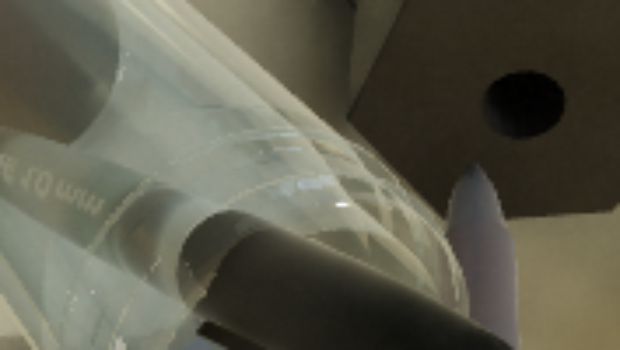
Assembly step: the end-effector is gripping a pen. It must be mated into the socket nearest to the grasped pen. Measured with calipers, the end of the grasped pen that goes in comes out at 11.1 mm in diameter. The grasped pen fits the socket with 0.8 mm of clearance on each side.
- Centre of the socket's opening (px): (522, 105)
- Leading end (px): (472, 169)
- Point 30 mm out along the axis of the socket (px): (521, 252)
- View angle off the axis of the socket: 41°
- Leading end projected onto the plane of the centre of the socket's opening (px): (474, 100)
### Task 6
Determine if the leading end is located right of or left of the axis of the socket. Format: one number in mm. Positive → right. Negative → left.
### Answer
-7.3
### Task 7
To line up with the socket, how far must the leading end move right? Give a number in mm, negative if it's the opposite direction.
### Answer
7.3
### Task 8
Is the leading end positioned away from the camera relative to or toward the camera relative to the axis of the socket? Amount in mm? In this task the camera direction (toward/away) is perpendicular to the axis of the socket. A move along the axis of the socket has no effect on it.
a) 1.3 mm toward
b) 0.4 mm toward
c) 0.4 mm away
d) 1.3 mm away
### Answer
a
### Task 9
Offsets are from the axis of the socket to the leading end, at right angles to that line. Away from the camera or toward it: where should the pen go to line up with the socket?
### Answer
Away from it
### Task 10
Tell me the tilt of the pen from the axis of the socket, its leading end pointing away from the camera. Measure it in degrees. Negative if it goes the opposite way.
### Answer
-1
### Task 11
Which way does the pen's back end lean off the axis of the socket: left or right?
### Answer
Right
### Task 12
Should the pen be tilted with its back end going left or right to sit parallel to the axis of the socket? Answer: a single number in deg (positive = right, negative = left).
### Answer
-3
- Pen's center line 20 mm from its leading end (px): (477, 271)
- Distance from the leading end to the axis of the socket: 7.5 mm
